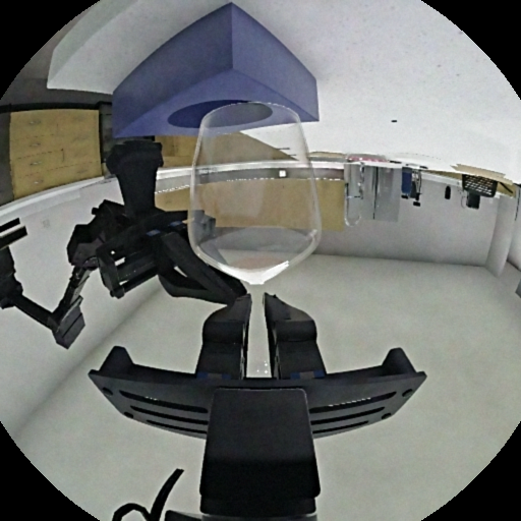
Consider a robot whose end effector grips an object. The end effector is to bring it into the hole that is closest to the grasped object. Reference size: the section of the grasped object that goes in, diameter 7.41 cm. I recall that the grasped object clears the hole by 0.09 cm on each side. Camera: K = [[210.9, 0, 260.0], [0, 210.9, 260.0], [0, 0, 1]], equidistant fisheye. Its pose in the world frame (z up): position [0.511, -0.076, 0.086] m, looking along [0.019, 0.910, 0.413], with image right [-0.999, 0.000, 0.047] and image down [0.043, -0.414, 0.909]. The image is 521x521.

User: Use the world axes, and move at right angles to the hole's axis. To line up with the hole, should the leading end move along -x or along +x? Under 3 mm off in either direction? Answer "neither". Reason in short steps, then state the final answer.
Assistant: Move right ≈ -20.4 mm, along [-0.99, 0.11, 0.00]
Move to the far side ≈ 16.9 mm, along [0.11, 0.99, 0.00]
x: -20.4 × -0.99 + 16.9 × 0.11 = 22.1 mm
Answer: +x
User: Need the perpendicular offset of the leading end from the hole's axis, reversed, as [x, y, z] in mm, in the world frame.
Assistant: [22.1, 14.6, 0.0]
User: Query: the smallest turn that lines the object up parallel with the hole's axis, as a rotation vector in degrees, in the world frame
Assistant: [-6, 0, 0]
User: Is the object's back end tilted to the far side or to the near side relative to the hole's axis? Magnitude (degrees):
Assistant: 6 degrees to the near side
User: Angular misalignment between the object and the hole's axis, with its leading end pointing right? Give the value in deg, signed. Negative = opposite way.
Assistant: +1
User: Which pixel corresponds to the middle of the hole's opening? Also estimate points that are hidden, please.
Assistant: (220, 116)
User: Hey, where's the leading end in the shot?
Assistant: (250, 120)
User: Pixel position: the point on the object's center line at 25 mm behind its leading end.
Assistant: (251, 156)
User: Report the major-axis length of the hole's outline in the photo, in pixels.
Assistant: 105
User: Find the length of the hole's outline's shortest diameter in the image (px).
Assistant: 27
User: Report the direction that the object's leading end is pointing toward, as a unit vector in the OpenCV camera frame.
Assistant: [-0.05, -0.95, -0.31]
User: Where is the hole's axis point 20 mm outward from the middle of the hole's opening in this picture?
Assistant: (221, 141)
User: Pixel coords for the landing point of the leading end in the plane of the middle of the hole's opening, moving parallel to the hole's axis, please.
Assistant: (249, 108)
